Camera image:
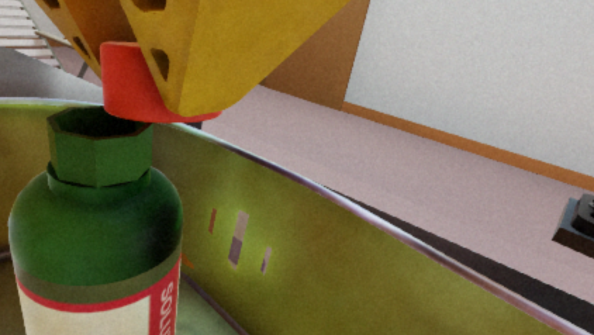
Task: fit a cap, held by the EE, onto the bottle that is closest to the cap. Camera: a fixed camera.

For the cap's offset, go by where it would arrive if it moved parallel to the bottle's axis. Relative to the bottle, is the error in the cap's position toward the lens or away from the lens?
Away from the lens

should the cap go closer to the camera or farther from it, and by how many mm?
closer to the camera, 2.1 mm

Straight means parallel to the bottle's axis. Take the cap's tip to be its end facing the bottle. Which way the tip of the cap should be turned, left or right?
It should be turned to the left.

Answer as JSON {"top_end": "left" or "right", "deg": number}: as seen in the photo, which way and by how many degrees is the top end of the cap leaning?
{"top_end": "left", "deg": 2}

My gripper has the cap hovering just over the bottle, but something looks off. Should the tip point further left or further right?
Further left.

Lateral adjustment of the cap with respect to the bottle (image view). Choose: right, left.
Left

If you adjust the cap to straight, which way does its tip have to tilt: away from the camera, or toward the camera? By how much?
Away from the camera, 7 degrees

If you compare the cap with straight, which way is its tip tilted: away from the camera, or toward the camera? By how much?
Toward the camera, 7 degrees

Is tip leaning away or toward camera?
toward
